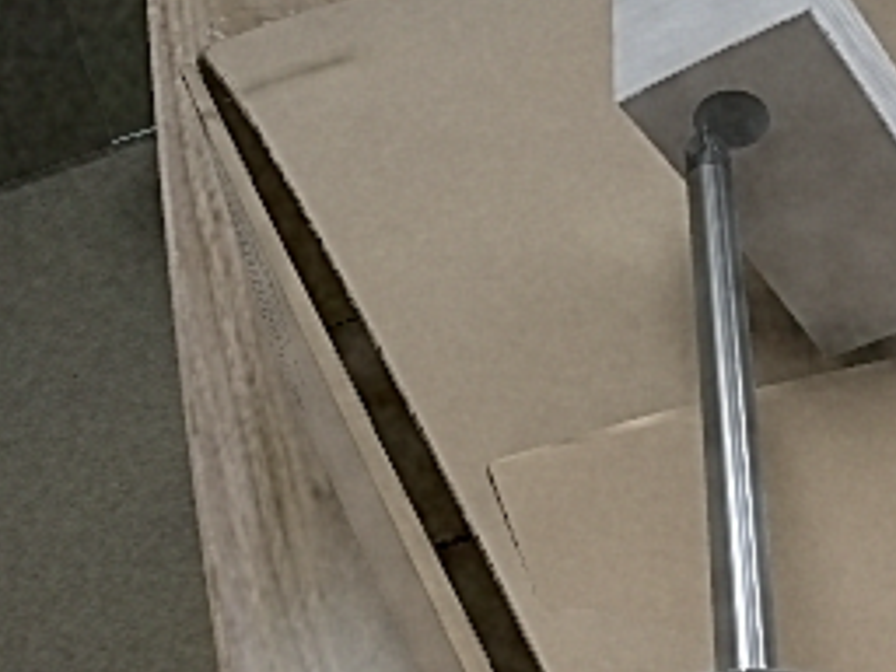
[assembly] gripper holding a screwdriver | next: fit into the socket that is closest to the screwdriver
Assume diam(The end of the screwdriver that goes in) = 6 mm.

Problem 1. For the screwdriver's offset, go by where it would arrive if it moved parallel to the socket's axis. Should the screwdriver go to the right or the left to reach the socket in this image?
The right
